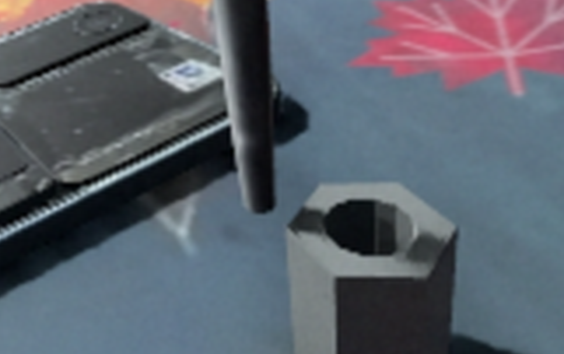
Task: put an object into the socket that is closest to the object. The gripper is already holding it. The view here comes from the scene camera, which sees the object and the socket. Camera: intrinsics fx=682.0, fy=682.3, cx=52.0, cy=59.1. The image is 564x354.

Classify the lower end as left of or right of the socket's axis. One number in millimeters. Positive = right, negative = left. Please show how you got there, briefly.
Lower end at x=259, y=203, socket at x=368, y=226
Gap along the axis ≈ 0.5 mm
Pushed straight in, it lands at x=260, y=207
Its miss has a component of 107.7 px left
Scale that way ≈ 9.5 px/mm
Offset = 107.7 / 9.5 = 11.3 mm
So: -11.3
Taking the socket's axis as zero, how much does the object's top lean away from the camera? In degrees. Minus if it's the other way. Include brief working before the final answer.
Lower end at x=259, y=203
20 mm back along its center line: x=245, y=53
If it were straight, that would be at x=245, y=53
The difference has a component of 0.7 px towards the camera
At about 4.58 px/mm, that's 0.7 / 4.58 = 0.2 mm
Its top leans asin(0.2 / 20) = 1° that way, so its lower end points away from the camera
So: -1
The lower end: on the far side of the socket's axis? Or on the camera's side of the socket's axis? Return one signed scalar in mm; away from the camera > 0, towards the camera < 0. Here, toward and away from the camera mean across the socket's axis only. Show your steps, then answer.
Lower end at x=259, y=203, socket at x=368, y=226
Gap along the axis ≈ 0.5 mm
Pushed straight in, it lands at x=260, y=207
Its miss has a component of 16.0 px away from the camera
Scale that way ≈ 5.97 px/mm
Offset = 16.0 / 5.97 = 2.7 mm
So: +2.7
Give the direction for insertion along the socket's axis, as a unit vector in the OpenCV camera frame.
[0.21, 0.88, 0.44]
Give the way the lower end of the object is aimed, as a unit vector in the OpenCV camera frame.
[0.21, 0.87, 0.44]
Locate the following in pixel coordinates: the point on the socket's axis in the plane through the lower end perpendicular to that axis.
x=368, y=222
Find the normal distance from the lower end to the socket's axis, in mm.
11.6
